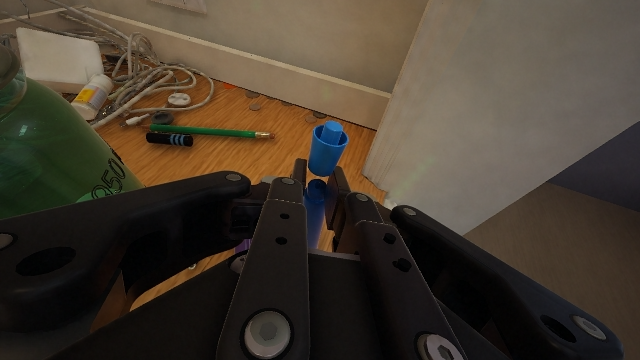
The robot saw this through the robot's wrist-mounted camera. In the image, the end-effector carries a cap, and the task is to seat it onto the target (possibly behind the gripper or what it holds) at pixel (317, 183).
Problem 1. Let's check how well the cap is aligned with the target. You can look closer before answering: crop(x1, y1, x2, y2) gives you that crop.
crop(270, 100, 370, 200)
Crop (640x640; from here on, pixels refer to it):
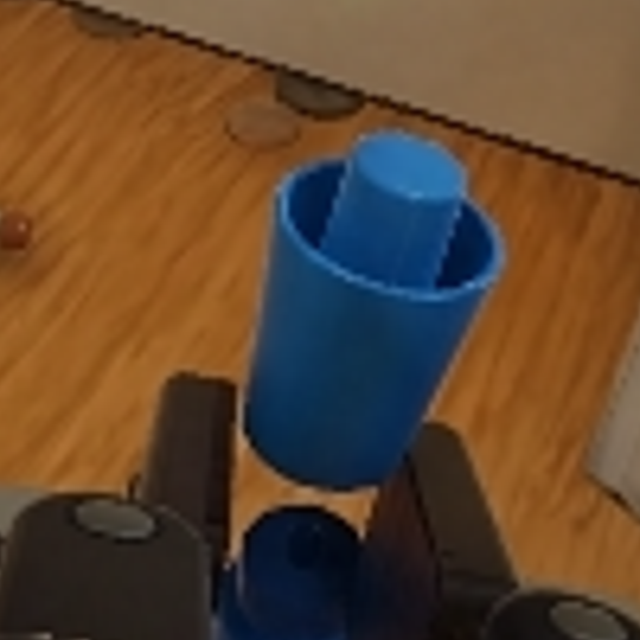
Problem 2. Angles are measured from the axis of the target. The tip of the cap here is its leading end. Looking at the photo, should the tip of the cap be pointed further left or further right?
It should be pointed further right.
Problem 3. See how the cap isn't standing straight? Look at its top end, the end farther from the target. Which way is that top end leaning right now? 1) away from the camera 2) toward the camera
1
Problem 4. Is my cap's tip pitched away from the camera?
No.
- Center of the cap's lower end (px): x=322, y=434
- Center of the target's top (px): x=306, y=532
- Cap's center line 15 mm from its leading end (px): x=367, y=297
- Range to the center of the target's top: 12.9 cm
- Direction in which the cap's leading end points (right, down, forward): [-0.23, 0.68, 0.69]
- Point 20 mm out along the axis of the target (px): x=329, y=386
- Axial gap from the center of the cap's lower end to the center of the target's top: 14.3 mm
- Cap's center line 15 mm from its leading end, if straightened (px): x=342, y=307
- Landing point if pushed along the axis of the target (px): x=306, y=535
